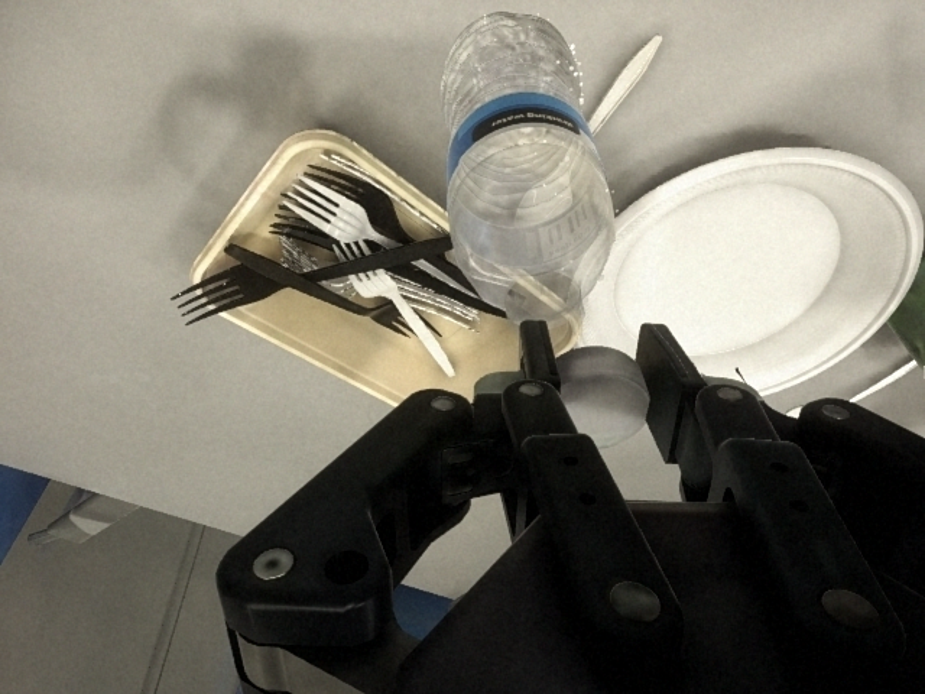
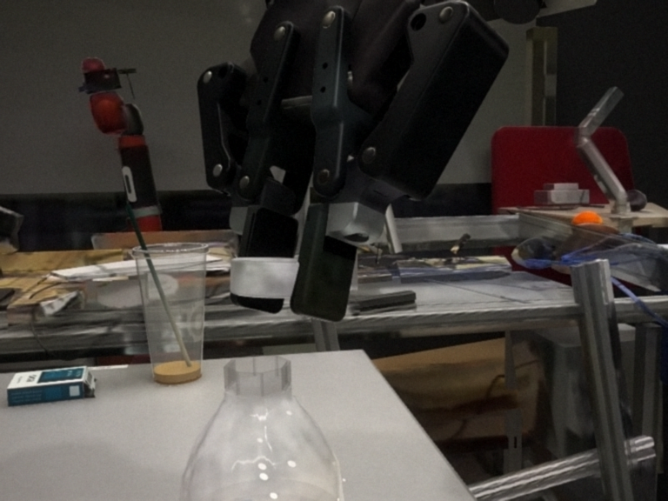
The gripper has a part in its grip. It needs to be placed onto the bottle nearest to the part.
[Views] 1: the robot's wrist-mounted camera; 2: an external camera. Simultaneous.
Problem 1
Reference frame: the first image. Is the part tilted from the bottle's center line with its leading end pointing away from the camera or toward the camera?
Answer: away
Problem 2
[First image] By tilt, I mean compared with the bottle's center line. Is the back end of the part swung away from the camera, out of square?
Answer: No
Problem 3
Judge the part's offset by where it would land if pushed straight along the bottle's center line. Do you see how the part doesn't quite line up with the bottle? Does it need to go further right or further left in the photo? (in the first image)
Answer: It needs to go further left.
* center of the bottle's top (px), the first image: (545, 320)
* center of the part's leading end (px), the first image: (588, 384)
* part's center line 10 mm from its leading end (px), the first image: (594, 410)
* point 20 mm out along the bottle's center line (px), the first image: (553, 368)
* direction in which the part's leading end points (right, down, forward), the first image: [0.01, -0.64, 0.77]
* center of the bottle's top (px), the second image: (257, 363)
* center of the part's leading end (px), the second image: (272, 293)
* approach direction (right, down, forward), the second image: [0.02, 0.99, 0.12]
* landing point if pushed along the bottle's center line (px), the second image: (275, 367)
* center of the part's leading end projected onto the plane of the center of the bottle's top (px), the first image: (574, 319)
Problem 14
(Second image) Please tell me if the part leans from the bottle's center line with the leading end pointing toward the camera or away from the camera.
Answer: toward
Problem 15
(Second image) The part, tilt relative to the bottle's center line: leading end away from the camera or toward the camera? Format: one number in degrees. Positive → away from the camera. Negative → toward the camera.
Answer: -5
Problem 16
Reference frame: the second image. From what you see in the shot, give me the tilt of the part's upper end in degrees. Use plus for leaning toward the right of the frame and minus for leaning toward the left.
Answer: 4°
